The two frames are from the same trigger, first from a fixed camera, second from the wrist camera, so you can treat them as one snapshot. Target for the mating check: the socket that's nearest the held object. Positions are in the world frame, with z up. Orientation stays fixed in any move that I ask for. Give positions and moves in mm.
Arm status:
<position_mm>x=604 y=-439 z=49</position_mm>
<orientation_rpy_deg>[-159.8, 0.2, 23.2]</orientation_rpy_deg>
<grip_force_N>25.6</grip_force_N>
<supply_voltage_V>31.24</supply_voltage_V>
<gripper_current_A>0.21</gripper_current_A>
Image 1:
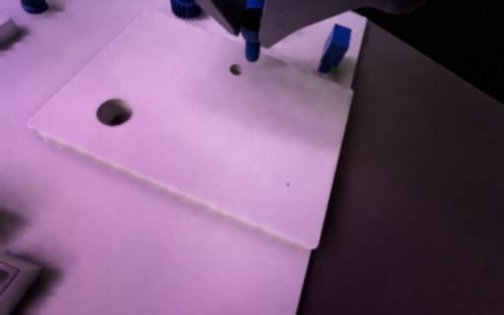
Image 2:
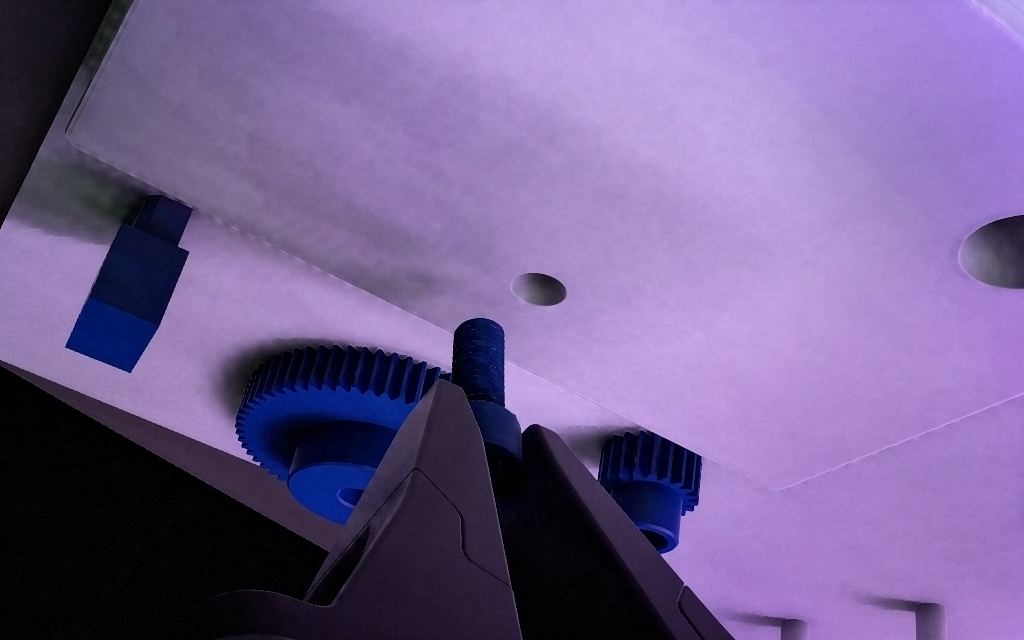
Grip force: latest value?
25.6 N
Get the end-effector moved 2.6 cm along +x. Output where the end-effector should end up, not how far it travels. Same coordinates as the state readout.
x=630 y=-439 z=49
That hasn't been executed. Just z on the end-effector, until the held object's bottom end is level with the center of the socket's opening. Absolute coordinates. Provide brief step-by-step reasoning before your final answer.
Now at x=604 y=-439 z=49
Move by x=0 y=0 z=-11
x: 604 + 0 = 604
y: -439 + 0 = -439
z: 49 - 11 = 38
Answer: x=604 y=-439 z=38
